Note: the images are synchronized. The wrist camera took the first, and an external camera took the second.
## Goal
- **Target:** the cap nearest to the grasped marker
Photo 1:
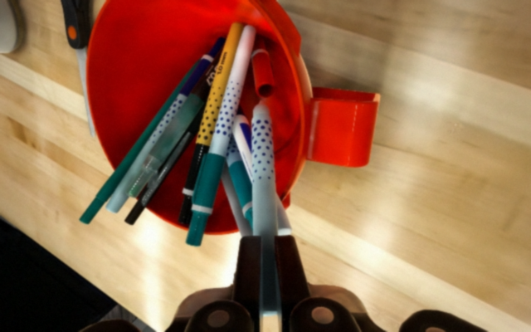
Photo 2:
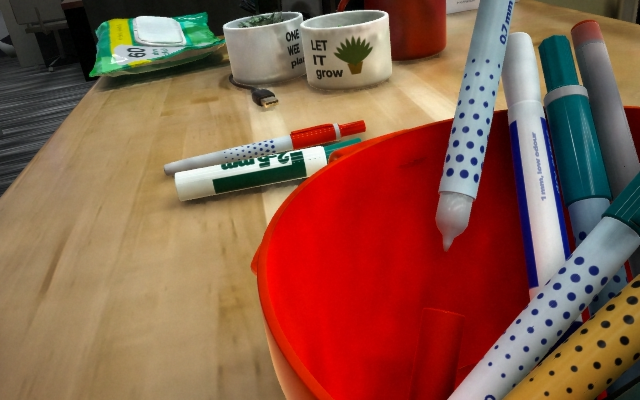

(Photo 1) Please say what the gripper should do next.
Swing the grasped marker's rear end 4 deg to the right, pivoting on its leading end. Shift the grasped marker 3.7 mm to the right and 6.3 mm away from the viewer. Then slide it straight in.
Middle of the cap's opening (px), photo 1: (266, 90)
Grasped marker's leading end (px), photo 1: (261, 100)
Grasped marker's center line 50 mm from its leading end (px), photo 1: (263, 179)
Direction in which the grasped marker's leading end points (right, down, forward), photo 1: [-0.03, -0.81, 0.59]
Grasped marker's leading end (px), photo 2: (445, 251)
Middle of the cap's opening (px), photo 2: (443, 312)
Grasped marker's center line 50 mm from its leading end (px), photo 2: (481, 76)
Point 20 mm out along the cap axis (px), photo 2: (455, 240)
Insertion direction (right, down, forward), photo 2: [-0.21, 0.95, -0.23]
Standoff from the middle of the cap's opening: 15.1 mm
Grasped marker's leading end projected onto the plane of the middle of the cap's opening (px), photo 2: (435, 308)
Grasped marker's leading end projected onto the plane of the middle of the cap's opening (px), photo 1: (258, 82)
